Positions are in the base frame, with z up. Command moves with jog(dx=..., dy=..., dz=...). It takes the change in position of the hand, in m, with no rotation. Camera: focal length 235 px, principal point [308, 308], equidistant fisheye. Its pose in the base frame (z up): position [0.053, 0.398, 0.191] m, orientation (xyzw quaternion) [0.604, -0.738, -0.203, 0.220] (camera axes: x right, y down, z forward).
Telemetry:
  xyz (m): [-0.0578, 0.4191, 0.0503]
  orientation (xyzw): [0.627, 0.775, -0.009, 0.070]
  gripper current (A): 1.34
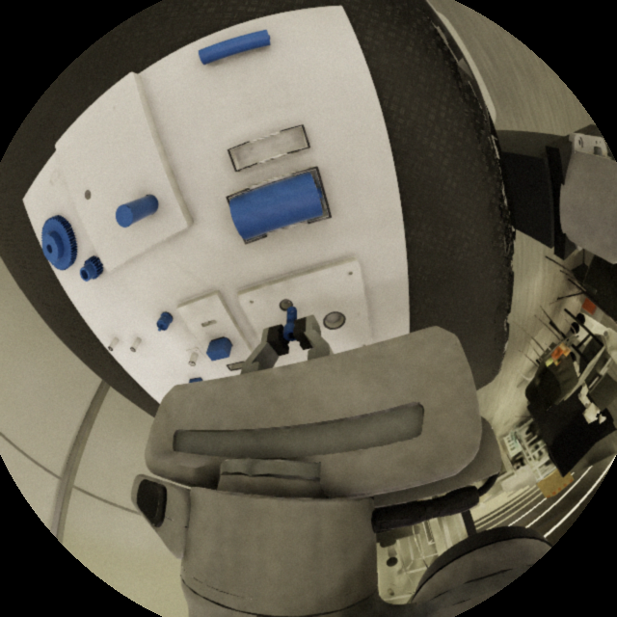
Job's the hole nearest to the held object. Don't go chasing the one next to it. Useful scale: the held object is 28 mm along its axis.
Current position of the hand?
[-0.0578, 0.4191, 0.0503]

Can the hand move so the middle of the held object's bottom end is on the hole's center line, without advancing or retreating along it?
jog(dx=-0.0052, dy=0.0060, dz=0.0000)
